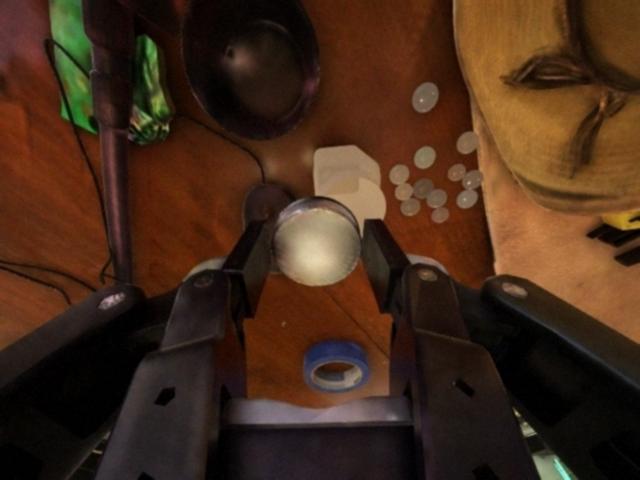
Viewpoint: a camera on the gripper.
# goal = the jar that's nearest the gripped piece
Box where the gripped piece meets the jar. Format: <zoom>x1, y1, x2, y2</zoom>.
<zoom>210, 110, 420, 320</zoom>
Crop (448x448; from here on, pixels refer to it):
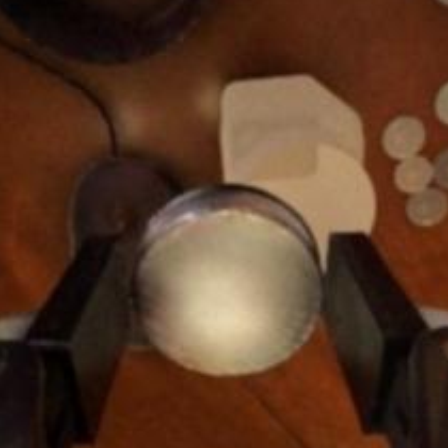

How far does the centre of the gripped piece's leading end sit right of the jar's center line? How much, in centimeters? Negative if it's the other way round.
-2.12

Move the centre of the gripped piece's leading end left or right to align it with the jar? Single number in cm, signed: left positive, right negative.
-2.12

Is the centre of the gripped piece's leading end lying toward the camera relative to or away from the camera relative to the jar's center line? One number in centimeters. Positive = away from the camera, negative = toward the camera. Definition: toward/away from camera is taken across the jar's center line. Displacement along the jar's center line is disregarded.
0.30

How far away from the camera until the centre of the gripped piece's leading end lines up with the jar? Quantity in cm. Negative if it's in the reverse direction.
-0.30
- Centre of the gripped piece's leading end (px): (227, 273)
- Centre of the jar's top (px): (304, 216)
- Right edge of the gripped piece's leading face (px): (321, 258)
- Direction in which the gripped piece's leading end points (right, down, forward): [-0.01, -0.48, 0.88]
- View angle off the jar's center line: 23.6°
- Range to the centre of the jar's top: 12.4 cm
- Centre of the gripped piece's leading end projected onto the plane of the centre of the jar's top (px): (228, 240)
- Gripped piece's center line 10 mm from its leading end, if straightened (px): (227, 296)
